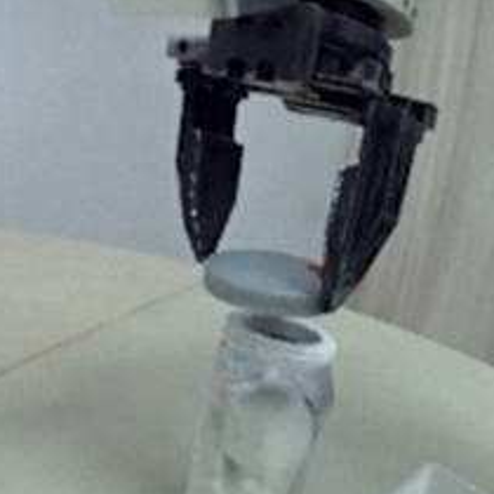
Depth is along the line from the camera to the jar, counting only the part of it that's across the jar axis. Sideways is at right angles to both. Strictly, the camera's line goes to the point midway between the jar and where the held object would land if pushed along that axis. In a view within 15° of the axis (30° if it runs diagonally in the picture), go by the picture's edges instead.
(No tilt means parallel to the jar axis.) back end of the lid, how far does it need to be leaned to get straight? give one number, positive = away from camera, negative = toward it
+8°
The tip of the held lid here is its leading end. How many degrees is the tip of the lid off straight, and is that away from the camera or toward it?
8°, away from the camera
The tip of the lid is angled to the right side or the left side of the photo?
It is angled to the right side.
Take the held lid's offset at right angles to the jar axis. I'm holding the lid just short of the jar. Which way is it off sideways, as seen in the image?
Left.
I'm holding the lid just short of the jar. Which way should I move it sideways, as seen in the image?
Right.
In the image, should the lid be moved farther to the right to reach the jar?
Yes
